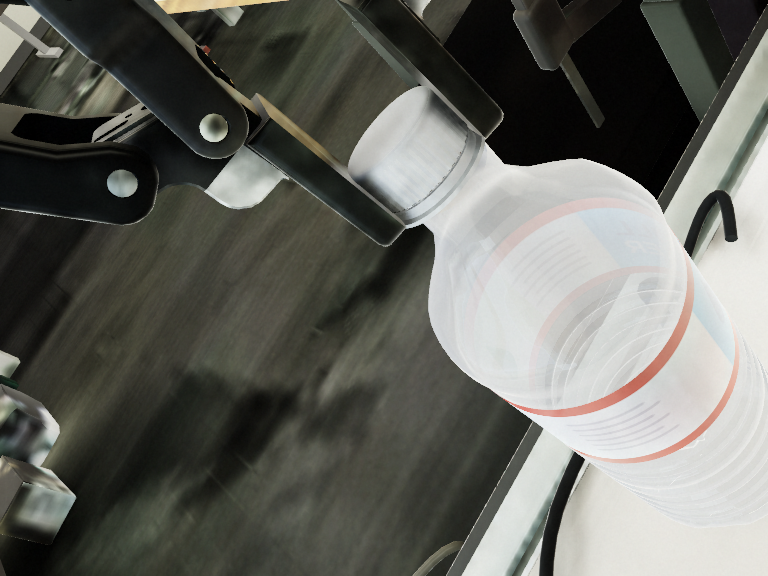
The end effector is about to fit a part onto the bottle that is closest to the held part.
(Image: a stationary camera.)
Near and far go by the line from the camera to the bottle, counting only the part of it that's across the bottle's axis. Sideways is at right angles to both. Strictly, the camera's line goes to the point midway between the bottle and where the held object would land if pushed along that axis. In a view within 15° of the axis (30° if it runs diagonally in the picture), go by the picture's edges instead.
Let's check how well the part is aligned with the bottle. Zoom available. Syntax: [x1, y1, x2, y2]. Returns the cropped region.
[310, 50, 550, 290]
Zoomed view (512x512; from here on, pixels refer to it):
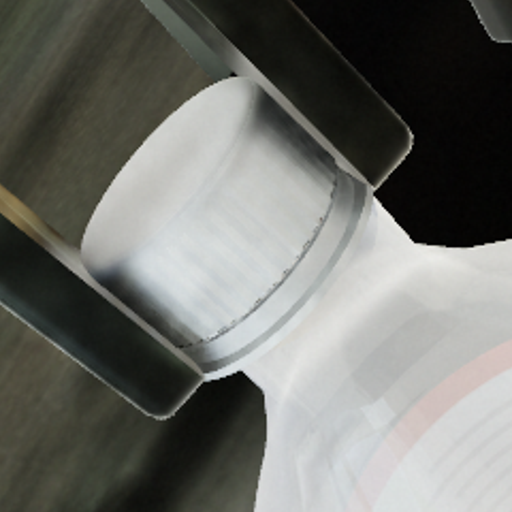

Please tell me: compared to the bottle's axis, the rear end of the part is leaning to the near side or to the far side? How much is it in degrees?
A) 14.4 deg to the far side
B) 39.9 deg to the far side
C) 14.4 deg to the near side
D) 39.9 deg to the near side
A

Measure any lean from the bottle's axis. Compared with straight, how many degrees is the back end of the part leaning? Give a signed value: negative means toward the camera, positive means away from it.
+14.4°

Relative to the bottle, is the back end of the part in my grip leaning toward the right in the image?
No

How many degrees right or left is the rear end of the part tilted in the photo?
3.0° left.

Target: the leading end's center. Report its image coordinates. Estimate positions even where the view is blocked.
(274, 275)

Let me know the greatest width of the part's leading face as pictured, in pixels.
270

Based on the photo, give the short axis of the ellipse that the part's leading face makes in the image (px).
103

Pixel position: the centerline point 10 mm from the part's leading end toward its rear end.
(206, 214)

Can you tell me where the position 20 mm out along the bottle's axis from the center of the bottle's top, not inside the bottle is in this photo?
(240, 218)

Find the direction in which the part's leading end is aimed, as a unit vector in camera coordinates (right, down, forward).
[0.72, 0.55, 0.42]

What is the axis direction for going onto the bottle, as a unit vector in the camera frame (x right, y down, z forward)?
[0.61, 0.47, 0.64]

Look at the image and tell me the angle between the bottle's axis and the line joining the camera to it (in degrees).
49.5

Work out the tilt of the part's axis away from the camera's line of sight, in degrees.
67.3

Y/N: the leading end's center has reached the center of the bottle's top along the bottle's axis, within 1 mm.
No

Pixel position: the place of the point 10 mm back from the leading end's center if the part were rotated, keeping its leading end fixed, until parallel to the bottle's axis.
(218, 218)

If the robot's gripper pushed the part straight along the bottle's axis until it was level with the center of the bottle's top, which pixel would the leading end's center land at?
(337, 338)

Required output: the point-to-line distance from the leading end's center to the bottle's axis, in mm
1.6
